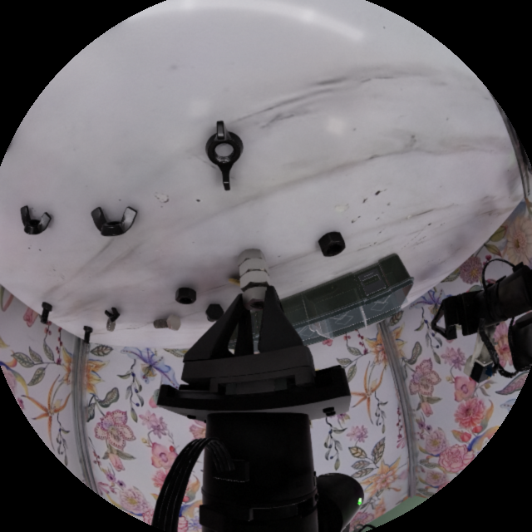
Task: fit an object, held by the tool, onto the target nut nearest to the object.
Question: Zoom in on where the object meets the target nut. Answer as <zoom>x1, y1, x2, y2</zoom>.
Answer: <zoom>200, 250, 300, 350</zoom>
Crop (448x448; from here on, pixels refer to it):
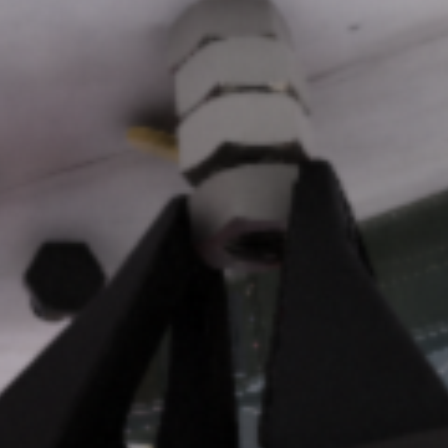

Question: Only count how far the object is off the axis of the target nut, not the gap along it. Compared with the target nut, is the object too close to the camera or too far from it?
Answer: Too far

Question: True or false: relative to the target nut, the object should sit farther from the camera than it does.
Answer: False

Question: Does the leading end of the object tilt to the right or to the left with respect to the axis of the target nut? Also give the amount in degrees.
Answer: 0°
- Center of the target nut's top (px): (252, 177)
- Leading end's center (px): (254, 191)
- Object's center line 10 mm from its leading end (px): (261, 239)
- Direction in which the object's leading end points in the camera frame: [-0.14, -0.82, 0.56]
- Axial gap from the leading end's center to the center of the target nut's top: 1.6 mm
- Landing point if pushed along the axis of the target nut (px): (253, 183)
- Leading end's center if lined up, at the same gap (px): (253, 184)
